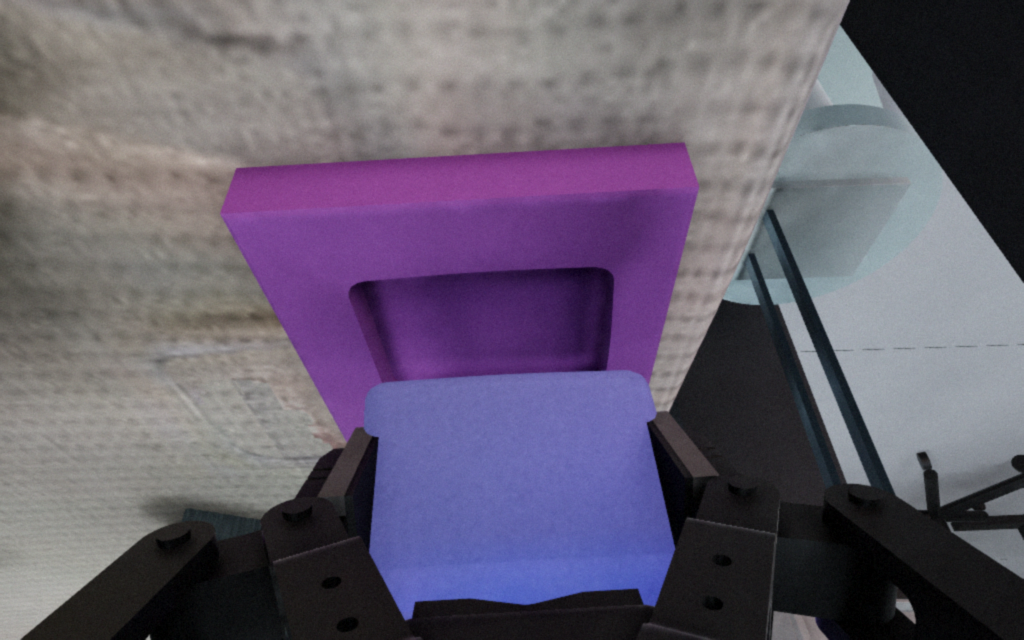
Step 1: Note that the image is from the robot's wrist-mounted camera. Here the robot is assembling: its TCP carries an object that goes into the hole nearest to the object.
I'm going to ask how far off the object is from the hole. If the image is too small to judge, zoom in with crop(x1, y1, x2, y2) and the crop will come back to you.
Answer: crop(220, 120, 740, 640)
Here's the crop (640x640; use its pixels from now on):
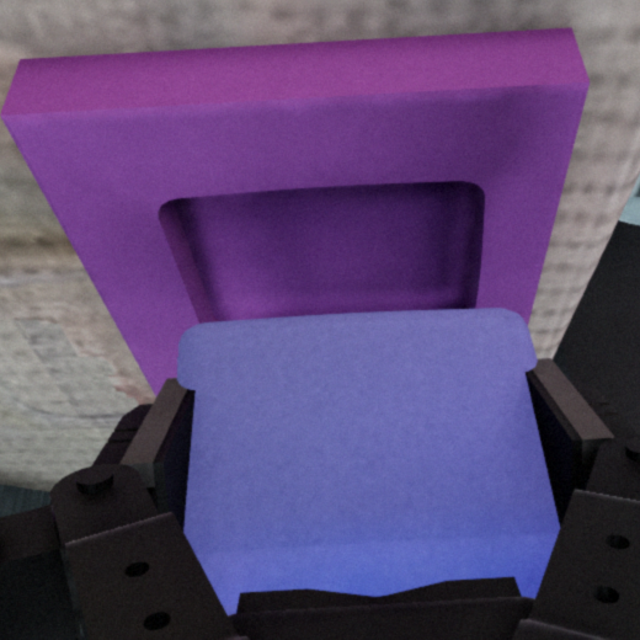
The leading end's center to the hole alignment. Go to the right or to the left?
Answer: left
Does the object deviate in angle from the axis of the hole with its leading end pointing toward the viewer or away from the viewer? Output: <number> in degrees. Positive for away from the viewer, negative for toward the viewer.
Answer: 0.1
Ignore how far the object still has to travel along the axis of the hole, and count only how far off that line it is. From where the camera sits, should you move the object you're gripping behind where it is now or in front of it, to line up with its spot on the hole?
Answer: In front
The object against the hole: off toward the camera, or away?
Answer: away
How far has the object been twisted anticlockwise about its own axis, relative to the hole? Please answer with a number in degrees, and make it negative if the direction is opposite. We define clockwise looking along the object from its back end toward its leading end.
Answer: -2.0
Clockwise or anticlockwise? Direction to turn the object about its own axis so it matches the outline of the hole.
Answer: anticlockwise
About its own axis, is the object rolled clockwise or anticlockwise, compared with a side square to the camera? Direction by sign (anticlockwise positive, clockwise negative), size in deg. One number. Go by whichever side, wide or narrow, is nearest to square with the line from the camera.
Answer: -0.9
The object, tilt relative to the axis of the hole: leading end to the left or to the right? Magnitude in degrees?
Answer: left, 0.6°
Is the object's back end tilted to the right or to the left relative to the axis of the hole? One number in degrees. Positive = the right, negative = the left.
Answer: 0.6
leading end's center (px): (357, 388)
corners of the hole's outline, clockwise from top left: (149, 196), (494, 177), (469, 349), (214, 363)
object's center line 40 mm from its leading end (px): (366, 568)
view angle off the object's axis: 62.9°
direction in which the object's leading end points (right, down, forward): [-0.05, -0.79, 0.61]
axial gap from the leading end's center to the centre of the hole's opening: 26.0 mm
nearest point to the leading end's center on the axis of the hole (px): (335, 378)
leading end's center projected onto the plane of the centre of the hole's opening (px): (353, 295)
